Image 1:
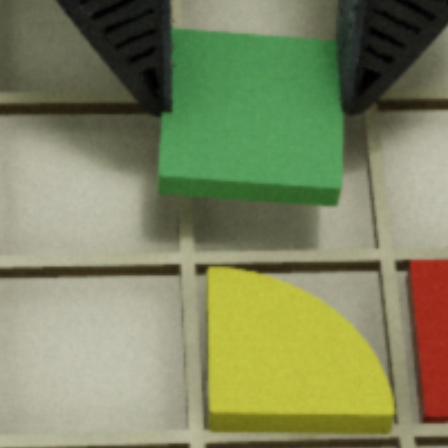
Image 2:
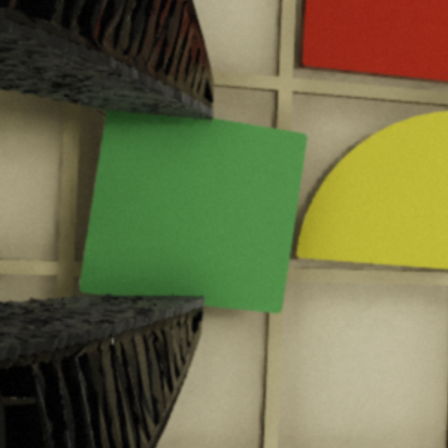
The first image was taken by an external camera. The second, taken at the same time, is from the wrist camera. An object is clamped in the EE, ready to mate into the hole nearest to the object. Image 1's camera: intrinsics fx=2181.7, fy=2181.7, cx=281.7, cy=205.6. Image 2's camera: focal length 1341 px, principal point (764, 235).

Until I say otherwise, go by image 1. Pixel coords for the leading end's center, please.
(251, 125)
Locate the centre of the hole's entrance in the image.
(281, 174)
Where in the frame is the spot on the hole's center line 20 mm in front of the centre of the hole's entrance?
(292, 98)
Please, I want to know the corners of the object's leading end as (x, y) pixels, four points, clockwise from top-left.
(167, 47), (341, 59), (338, 206), (156, 194)
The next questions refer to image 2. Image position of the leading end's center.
(194, 210)
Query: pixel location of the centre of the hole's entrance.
(179, 173)
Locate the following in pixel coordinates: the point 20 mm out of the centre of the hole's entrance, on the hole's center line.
(189, 168)
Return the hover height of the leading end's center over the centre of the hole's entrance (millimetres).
14.9 mm
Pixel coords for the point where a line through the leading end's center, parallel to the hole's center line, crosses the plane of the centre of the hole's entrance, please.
(186, 210)
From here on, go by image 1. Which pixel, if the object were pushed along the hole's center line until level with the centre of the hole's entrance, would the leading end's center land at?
(244, 181)
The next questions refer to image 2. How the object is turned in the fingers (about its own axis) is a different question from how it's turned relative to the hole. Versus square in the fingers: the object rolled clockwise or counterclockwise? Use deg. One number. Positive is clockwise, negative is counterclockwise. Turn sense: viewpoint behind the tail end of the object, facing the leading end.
5
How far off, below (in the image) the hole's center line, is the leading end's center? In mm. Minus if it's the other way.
5.8
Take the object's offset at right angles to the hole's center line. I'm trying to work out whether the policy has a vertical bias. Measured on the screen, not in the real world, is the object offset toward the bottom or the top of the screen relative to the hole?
Bottom
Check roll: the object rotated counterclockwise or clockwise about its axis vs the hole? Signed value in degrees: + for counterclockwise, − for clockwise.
-6
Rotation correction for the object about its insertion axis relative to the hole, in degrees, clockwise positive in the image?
-6
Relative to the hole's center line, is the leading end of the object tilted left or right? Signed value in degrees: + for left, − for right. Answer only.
1
